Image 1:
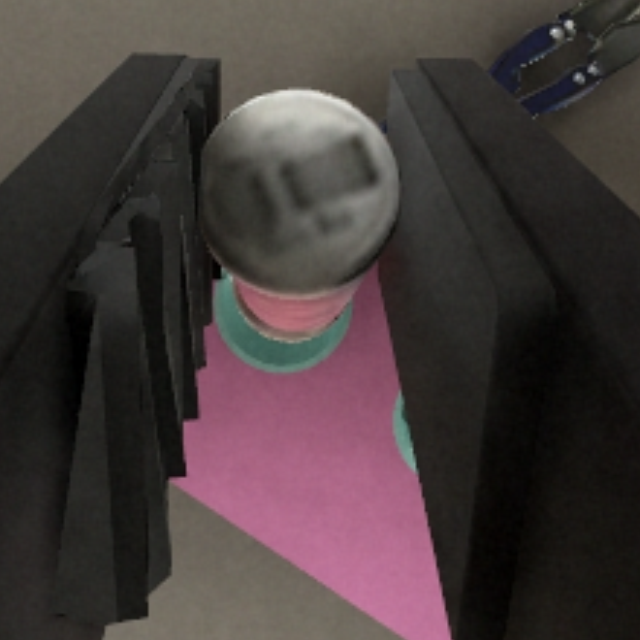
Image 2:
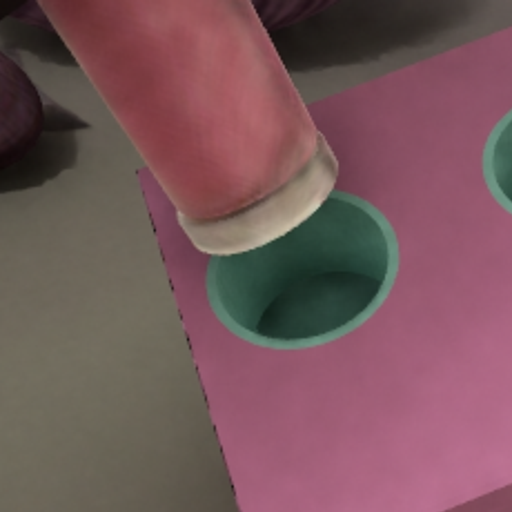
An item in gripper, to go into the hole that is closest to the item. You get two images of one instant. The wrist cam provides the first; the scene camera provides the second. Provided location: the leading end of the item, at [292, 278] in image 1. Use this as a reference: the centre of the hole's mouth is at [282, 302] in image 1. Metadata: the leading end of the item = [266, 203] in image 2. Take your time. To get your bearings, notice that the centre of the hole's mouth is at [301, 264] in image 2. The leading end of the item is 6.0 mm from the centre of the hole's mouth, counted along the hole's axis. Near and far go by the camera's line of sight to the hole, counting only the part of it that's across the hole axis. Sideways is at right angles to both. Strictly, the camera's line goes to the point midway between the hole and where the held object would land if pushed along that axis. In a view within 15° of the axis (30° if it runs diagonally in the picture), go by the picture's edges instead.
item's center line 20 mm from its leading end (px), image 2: [177, 55]

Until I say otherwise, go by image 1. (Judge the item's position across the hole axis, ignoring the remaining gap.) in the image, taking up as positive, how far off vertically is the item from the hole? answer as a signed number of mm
+5.8 mm

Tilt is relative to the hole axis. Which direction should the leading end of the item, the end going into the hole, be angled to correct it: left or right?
right

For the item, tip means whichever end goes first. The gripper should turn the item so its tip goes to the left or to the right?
So the tip goes to the right.
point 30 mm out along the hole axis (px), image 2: [224, 72]
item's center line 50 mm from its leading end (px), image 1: [298, 204]
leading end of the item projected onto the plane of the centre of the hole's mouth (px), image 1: [294, 270]
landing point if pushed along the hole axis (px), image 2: [279, 235]

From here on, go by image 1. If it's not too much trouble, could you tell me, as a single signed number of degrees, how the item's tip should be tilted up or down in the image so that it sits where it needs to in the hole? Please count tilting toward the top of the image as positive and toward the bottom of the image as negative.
+22°

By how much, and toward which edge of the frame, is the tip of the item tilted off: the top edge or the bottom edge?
22° toward the bottom edge
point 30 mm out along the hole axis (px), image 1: [267, 358]

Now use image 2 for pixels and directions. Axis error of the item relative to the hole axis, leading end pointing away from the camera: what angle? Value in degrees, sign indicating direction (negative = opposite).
-21

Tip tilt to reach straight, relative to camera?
21° away from the camera.
